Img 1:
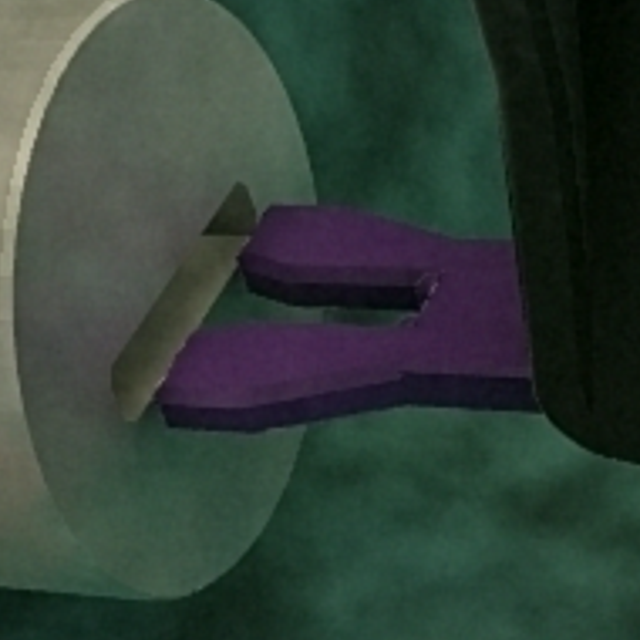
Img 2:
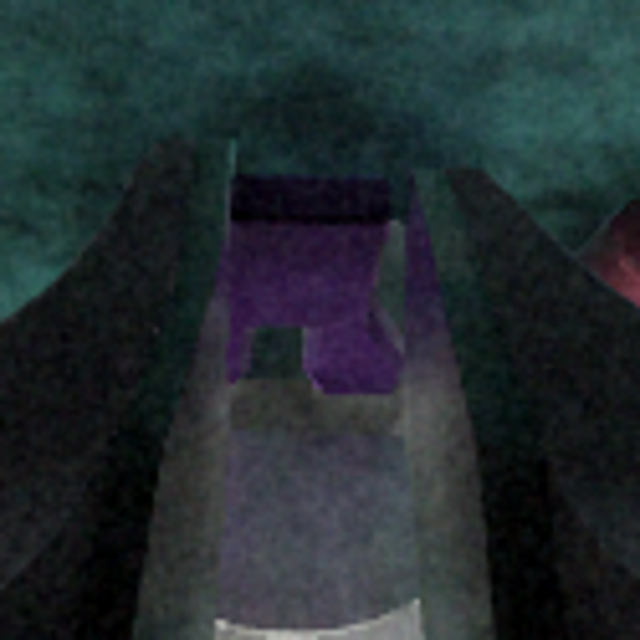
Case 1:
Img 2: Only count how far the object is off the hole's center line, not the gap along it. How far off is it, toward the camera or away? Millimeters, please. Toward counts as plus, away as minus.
-2 mm
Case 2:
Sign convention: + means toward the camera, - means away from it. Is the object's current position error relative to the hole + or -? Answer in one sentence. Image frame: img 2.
The error is -.
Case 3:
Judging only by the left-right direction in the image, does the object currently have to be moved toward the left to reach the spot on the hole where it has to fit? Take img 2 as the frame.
No
